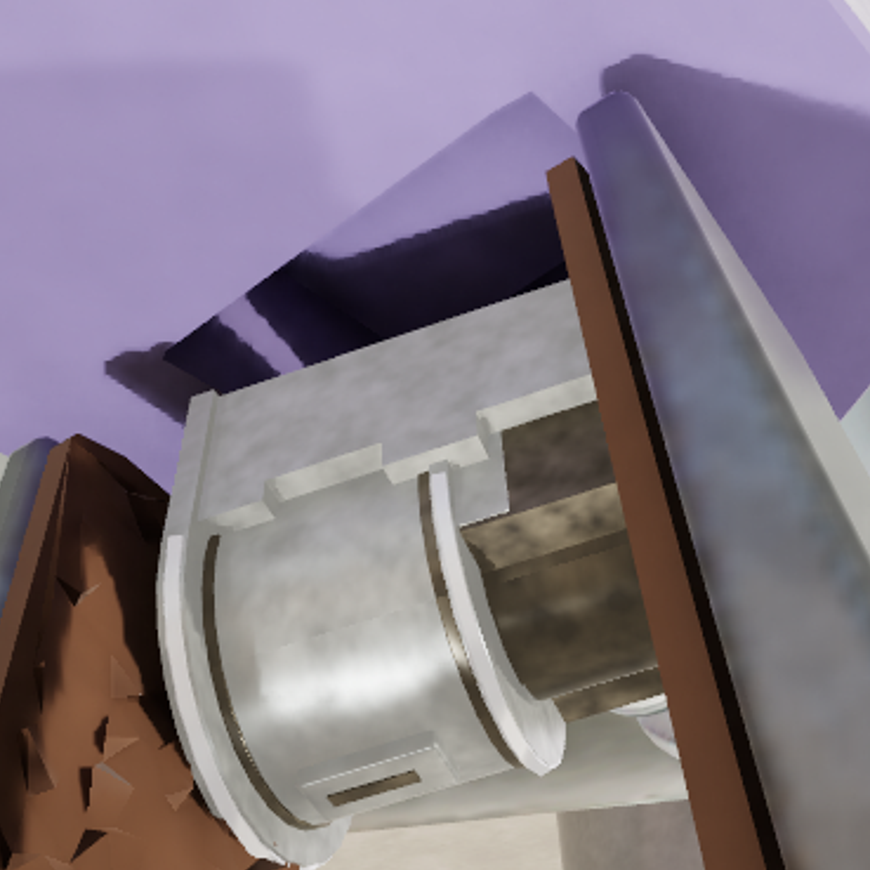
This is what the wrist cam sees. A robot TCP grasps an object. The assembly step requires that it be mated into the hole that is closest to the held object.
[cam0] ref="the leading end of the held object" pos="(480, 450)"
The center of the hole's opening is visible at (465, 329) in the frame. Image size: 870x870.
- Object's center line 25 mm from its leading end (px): (503, 712)
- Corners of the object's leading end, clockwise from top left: (191, 397), (648, 243), (734, 496), (342, 618)
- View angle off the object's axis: 42.7°
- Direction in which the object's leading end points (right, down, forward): [-0.10, -0.57, 0.81]
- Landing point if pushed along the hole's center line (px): (475, 396)
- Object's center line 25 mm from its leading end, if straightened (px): (506, 749)
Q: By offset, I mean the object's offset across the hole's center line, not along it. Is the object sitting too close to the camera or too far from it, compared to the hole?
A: Too far
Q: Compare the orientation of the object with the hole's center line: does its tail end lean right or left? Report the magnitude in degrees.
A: 0.0°
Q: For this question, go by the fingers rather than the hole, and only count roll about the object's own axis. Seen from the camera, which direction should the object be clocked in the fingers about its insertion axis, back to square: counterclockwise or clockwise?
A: counterclockwise
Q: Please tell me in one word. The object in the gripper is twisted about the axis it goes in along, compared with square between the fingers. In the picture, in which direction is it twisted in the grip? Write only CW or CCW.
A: CW
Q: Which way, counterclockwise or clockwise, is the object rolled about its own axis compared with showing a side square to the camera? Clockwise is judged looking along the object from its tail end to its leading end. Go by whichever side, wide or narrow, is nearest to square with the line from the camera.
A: Counterclockwise
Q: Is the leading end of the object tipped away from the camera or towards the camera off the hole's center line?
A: Away
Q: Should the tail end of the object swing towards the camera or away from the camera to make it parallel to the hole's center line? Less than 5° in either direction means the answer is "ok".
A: Away
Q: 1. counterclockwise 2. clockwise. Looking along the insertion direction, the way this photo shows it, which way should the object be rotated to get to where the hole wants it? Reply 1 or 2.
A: 1
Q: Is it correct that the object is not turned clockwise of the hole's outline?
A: No
